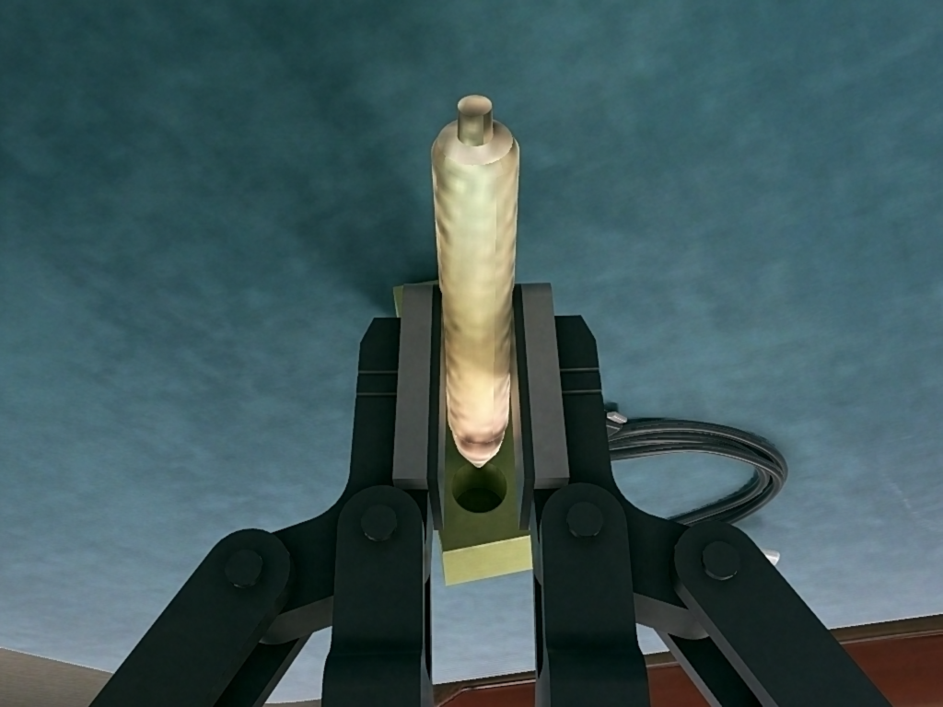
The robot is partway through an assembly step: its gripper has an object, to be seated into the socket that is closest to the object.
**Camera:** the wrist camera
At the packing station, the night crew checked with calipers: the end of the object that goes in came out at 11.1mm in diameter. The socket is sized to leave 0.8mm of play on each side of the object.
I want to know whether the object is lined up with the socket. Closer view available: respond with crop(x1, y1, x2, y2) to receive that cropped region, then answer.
crop(390, 330, 610, 550)
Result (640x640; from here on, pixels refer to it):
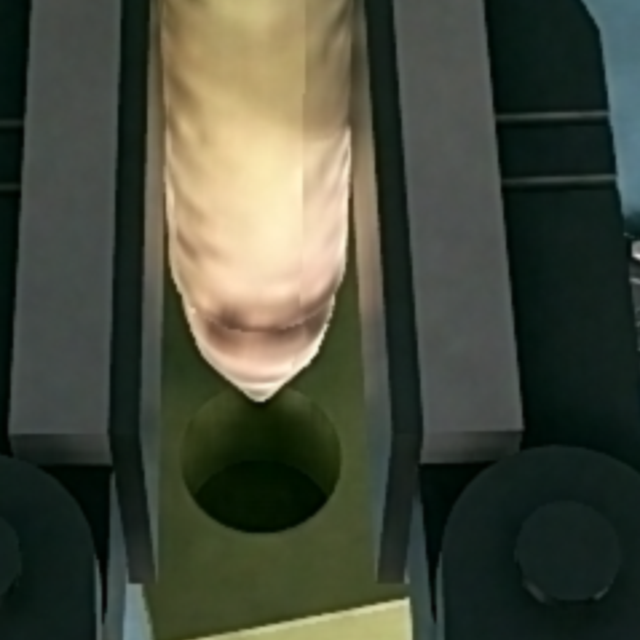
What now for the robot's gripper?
Swing the object's rear end 4.8° toward the camera, pivoting on its leading end. Move the object 3.8 mm toward the camera. Then slide it straight in.
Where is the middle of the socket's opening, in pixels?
(260, 457)
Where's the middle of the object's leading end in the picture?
(259, 392)
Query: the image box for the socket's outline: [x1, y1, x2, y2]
[180, 383, 341, 533]
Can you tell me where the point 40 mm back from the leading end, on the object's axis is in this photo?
(256, 84)
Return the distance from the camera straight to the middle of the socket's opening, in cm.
19.6 cm
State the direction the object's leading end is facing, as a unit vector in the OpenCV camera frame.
[0.01, 0.60, 0.80]
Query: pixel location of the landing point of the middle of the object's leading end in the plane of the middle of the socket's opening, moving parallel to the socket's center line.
(259, 412)
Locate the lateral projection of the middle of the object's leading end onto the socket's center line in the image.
(260, 437)
